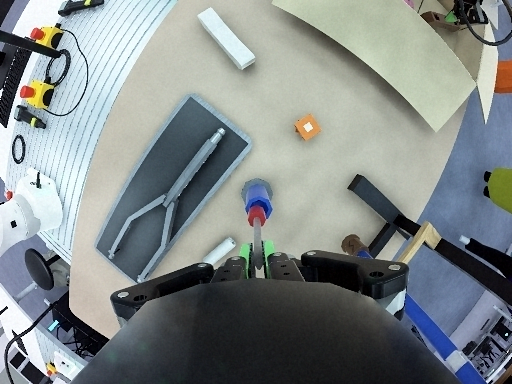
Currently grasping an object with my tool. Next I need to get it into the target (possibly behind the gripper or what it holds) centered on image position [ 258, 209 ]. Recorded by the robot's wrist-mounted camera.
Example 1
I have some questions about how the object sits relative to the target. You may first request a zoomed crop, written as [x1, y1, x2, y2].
[210, 170, 310, 270]
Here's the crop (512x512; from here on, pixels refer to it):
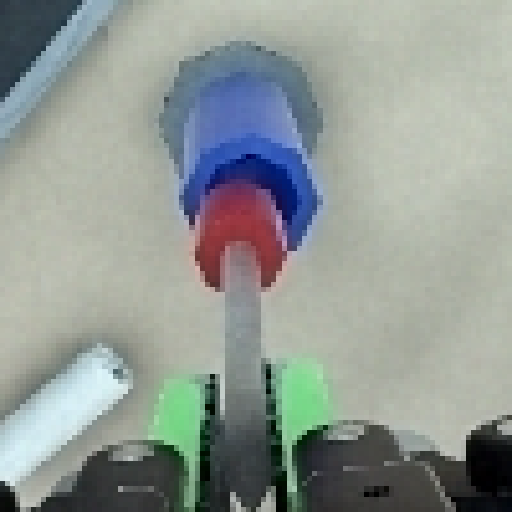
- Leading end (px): (238, 220)
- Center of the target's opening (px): (250, 201)
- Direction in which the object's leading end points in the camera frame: [-0.01, -0.26, 0.97]
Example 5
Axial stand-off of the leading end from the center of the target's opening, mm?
Can't tell exactly from this far: probably 0 to 13 mm. A closer look would help.
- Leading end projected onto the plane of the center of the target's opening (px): (237, 209)
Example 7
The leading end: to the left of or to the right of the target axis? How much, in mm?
Left, 3.1 mm
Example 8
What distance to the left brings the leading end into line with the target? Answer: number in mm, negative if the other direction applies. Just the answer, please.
-3.1
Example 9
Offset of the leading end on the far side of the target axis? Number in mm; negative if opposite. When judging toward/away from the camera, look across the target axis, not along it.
1.5
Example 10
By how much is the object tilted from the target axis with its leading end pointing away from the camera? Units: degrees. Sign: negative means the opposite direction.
-2.1
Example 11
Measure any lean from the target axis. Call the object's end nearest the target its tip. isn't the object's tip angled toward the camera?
yes
